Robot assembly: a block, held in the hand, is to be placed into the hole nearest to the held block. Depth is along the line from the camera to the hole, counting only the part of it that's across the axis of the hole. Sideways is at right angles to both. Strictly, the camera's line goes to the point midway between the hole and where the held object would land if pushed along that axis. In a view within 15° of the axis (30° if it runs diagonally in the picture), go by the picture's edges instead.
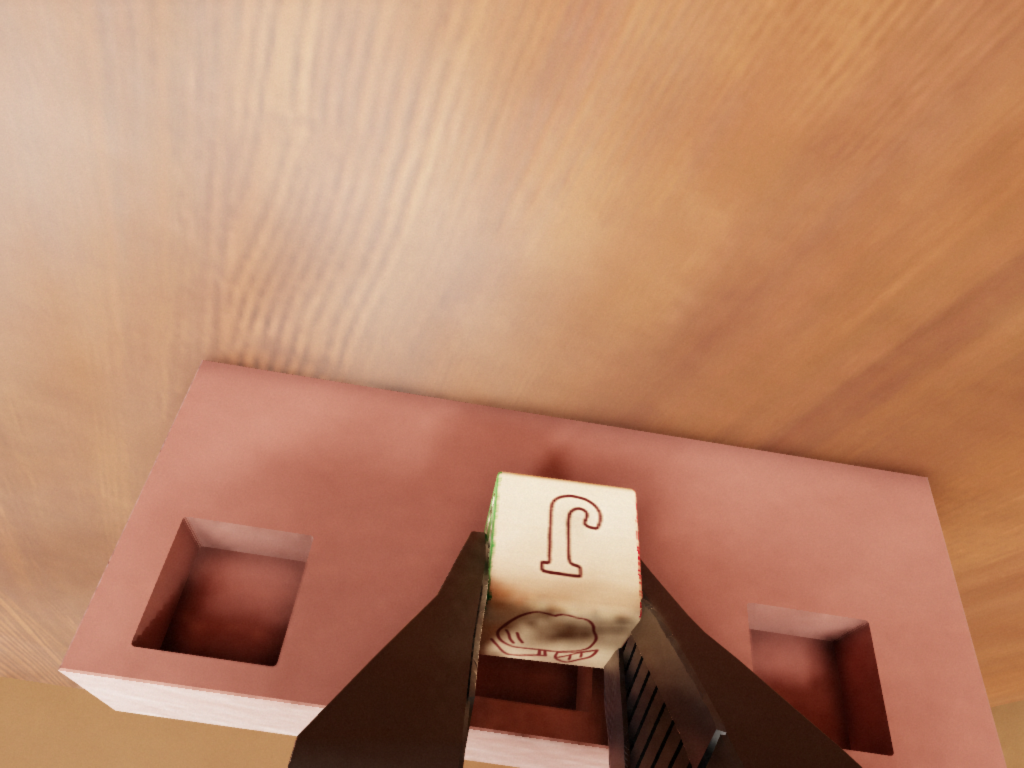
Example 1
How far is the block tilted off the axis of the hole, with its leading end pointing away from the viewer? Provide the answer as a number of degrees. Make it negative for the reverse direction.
-5
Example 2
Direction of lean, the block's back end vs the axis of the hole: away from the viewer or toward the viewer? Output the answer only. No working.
away
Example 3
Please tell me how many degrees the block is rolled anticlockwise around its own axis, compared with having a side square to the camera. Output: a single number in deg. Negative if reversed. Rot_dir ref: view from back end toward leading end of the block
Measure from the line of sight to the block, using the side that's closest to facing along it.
19
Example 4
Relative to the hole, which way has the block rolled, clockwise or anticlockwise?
anticlockwise
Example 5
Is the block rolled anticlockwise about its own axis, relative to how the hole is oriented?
yes
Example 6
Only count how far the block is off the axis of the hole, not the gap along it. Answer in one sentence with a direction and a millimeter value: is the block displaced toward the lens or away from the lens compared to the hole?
It is displaced 7.1 mm away from the lens.
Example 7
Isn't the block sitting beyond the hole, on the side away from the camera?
Yes
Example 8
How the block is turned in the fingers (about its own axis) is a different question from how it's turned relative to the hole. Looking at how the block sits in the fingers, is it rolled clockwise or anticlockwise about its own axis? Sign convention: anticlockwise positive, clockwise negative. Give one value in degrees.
1
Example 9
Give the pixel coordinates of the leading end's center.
[541, 599]
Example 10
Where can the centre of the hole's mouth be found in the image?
[527, 632]
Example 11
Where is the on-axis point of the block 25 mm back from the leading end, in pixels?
[563, 548]
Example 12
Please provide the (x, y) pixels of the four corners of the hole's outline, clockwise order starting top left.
[469, 559], [595, 578], [591, 712], [450, 692]
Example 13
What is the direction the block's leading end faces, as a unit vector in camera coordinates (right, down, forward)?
[-0.14, 0.64, 0.75]
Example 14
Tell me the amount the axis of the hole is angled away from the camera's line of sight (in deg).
19°
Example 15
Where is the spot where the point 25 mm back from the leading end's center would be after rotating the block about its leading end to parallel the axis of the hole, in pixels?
[561, 557]
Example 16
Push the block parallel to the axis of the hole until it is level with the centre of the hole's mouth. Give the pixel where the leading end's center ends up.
[539, 605]
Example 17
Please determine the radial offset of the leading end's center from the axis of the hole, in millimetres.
7.1 mm
